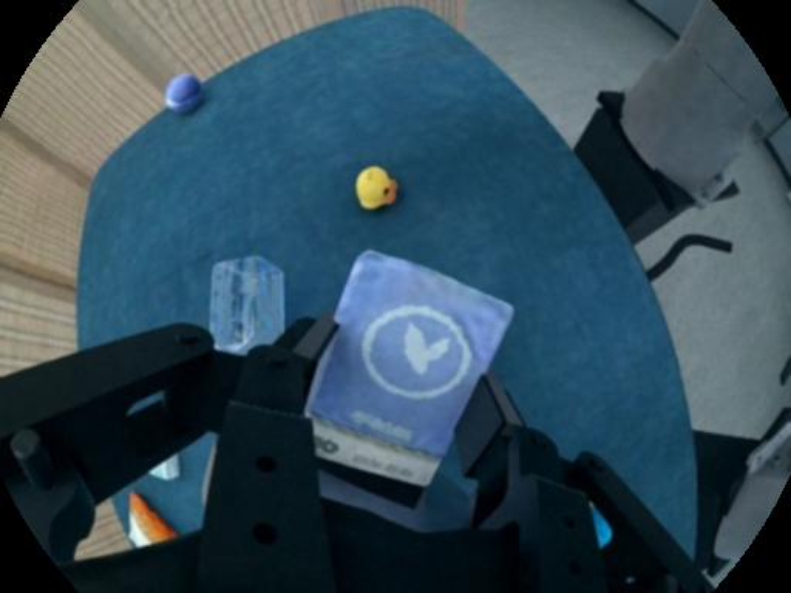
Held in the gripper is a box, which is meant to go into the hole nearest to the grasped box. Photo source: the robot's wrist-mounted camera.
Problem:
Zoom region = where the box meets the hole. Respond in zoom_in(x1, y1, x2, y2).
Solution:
zoom_in(130, 250, 470, 590)
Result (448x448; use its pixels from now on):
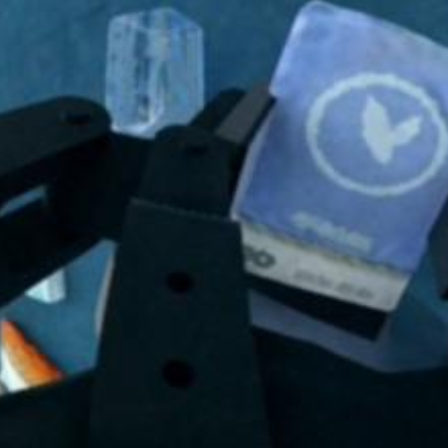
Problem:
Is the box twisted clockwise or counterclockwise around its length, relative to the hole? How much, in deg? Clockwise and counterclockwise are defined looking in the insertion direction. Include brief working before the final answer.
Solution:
Across its leading end, its midline runs from [221, 241] to [387, 294]
Matched to the hole, that would run from [229, 232] to [387, 306]
So it's rolled about 14° counterclockwise
So: 14 degrees counterclockwise
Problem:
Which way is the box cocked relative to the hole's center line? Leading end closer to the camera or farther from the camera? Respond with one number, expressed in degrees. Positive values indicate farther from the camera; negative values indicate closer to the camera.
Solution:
16
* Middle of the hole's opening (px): [297, 290]
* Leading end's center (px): [305, 271]
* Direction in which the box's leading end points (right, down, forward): [-0.36, 0.93, 0.10]
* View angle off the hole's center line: 66 degrees
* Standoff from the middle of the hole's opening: 7.3 mm
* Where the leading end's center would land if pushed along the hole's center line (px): [297, 291]
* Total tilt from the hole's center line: 16 degrees
